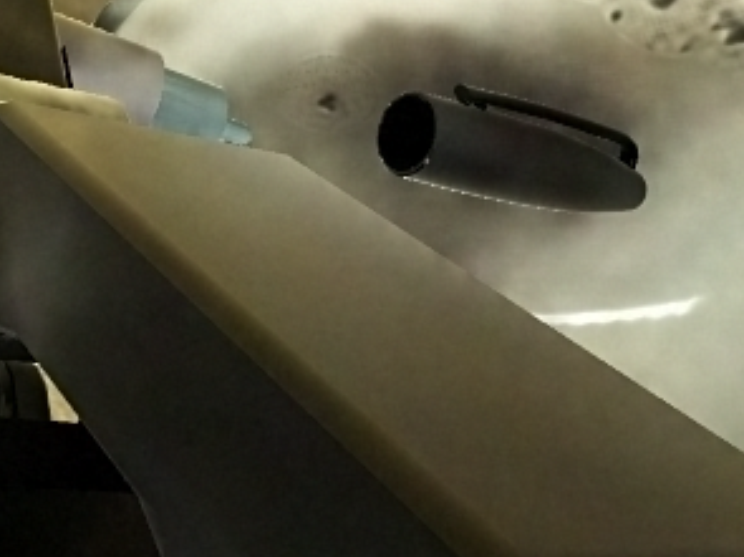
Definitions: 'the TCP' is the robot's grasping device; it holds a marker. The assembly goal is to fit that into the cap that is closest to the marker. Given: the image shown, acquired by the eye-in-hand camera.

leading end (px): x=250, y=137
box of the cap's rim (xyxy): [379, 95, 433, 170]
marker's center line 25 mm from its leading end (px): x=77, y=76
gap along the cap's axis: 28 mm
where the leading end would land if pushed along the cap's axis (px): x=409, y=173

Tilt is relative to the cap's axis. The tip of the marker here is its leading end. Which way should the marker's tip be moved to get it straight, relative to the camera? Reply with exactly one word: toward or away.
away

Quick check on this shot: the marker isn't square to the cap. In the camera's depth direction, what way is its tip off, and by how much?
Toward the camera, 6°

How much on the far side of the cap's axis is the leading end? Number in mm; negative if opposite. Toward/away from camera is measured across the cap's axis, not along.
-2

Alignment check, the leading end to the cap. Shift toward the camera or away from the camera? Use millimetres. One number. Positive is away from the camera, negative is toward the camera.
2
